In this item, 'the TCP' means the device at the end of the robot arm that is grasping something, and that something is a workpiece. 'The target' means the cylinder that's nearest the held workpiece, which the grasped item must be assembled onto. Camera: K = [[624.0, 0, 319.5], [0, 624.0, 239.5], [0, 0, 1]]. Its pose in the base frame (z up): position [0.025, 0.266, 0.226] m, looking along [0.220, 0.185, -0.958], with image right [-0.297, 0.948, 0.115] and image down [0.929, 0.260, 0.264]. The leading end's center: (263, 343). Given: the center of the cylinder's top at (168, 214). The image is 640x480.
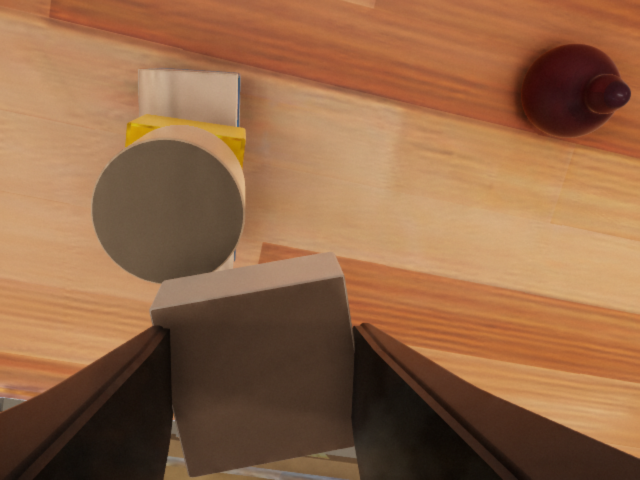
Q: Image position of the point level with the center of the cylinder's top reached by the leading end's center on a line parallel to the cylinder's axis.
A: (260, 297)
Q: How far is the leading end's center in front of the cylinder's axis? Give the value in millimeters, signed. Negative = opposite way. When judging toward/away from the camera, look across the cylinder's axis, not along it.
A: -14.8
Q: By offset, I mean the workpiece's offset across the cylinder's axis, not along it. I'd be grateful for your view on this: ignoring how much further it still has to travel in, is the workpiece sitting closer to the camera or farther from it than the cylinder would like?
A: farther
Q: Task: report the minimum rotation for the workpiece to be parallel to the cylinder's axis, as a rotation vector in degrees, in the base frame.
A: [-1, 1, 0]
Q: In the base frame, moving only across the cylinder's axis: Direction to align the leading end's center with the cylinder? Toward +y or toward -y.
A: -y
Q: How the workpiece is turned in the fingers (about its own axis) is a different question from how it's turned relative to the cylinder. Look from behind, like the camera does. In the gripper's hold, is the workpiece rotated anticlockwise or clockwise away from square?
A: It's rotated anticlockwise by 11 degrees.
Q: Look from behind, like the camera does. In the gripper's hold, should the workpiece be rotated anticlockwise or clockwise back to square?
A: It should be rotated clockwise by 11 degrees.
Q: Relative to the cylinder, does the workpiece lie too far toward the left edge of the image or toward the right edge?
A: It lies too far toward the right edge.
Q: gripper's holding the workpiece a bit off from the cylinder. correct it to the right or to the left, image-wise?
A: to the left
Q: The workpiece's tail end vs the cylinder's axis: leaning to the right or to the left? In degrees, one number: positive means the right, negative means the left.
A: -1
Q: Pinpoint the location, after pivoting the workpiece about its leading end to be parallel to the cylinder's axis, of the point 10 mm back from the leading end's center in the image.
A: (265, 369)
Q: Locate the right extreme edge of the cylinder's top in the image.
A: (245, 226)
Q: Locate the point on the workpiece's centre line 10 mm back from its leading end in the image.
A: (263, 367)
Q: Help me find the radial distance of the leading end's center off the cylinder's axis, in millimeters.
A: 25.6 mm
